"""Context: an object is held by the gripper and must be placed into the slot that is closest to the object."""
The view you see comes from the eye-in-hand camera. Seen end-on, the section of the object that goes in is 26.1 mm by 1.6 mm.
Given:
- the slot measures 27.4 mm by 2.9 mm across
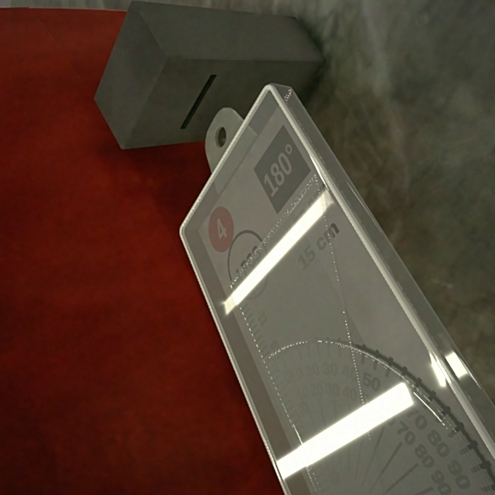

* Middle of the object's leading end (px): [214, 121]
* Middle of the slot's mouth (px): [197, 103]
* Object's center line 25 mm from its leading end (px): [239, 173]
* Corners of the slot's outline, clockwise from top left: [210, 74], [217, 74], [185, 128], [179, 129]
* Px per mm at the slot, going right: 2.8
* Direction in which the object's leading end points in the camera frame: [-0.37, -0.80, 0.47]
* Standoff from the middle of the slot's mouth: 9.9 mm
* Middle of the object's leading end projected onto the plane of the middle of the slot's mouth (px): [201, 100]
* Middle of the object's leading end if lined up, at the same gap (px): [210, 124]
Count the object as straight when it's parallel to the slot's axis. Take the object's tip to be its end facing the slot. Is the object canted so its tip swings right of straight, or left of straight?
Right
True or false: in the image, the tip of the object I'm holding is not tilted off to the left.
True
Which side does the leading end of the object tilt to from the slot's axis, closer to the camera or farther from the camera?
Farther
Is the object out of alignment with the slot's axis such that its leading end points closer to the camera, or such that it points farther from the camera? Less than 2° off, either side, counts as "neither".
Farther
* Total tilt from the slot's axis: 13°
